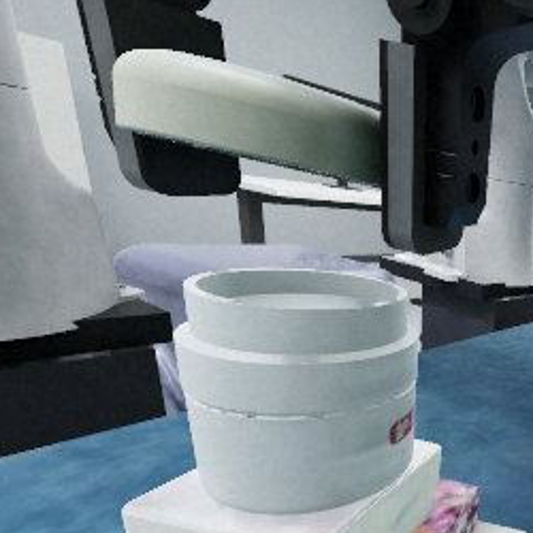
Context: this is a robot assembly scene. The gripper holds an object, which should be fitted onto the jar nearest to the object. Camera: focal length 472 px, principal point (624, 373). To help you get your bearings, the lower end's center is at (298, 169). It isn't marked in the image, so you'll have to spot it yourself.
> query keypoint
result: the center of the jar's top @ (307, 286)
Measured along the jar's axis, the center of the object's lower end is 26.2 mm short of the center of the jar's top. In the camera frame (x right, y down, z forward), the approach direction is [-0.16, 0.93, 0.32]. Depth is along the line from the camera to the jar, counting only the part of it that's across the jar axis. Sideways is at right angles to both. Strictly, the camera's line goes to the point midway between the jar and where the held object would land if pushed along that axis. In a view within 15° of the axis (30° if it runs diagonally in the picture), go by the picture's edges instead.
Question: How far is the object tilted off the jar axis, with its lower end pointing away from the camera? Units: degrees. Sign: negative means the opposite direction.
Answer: -2
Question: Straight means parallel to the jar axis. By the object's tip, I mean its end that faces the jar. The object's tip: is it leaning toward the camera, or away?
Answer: toward
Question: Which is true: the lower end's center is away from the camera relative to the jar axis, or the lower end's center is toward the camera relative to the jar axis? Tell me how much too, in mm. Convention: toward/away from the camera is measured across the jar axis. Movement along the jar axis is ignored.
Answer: Hard to tell from this view: somewhere between 5.0 mm toward and 6.0 mm away. I'd look again from closer, or from another side.
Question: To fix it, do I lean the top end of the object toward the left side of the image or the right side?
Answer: Left side
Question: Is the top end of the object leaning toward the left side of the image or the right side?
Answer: Right side
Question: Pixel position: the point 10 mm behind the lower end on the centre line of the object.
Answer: (299, 120)
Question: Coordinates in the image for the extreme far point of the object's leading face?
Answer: (297, 170)
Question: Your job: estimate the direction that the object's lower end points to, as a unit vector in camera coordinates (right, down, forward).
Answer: [-0.21, 0.95, 0.25]
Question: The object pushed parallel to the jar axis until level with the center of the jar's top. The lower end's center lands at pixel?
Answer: (305, 286)
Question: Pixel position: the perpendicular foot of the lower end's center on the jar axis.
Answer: (300, 169)
